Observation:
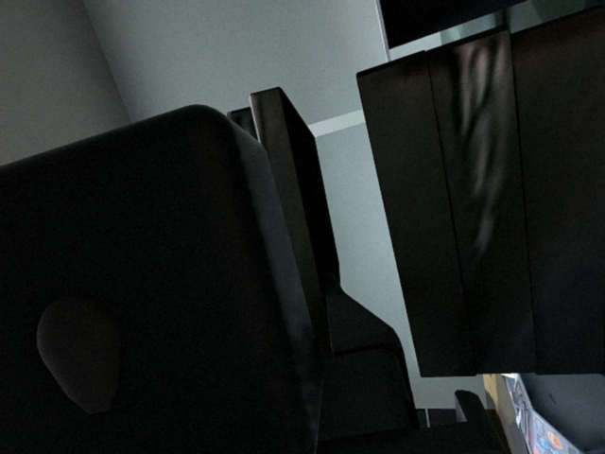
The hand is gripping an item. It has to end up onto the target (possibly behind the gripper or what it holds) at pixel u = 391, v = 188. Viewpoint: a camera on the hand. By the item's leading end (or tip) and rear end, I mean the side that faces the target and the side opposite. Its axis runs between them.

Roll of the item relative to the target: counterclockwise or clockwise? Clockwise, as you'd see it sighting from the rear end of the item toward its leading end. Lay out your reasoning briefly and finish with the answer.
Across its leading end, its midline runs from (305, 122) to (342, 306)
Matched to the target, that would run from (304, 121) to (341, 301)
So it's rolled about 7° counterclockwise
So: Counterclockwise
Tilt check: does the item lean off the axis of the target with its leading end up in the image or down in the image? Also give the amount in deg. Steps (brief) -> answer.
Leading end at (324, 219)
20 mm back along its center line: (301, 223)
If it were straight, that would be at (302, 223)
The difference has a component of 0.3 px up in the image
At about 1.2 px/mm, that's 0.3 / 1.2 = 0.2 mm
Its rear end leans asin(0.2 / 20) = 1° that way, so its leading end points down in the image
So: 1° down
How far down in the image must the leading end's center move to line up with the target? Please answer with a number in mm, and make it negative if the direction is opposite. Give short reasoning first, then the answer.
Leading end at (324, 219), target at (391, 188)
Gap along the axis ≈ 55.9 mm
Pushed straight on, it lands at (394, 205)
Its miss has a component of 17.7 px down in the image
Scale that way ≈ 1.26 px/mm
Offset = 17.7 / 1.26 = 14.0 mm
So: -14.0
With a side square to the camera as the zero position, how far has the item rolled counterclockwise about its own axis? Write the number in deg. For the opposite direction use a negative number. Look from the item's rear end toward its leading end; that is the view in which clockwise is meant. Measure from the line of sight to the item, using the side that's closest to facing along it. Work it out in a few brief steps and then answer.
Across its leading end, its midline runs from (305, 122) to (342, 306)
Square to the camera, that would run from (307, 125) to (342, 312)
So it's rolled about 9° clockwise
So: -9
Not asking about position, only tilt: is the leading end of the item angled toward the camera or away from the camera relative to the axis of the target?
Away
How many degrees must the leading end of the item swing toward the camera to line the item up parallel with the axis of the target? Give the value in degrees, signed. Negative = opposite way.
11
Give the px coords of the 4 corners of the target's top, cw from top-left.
(354, 70), (377, 93), (403, 225), (421, 384)
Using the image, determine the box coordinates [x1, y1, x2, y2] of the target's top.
[354, 70, 421, 384]
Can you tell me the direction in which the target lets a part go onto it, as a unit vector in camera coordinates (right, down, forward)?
[0.93, -0.18, -0.32]
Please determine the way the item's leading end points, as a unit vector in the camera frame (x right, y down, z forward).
[0.97, -0.18, -0.13]
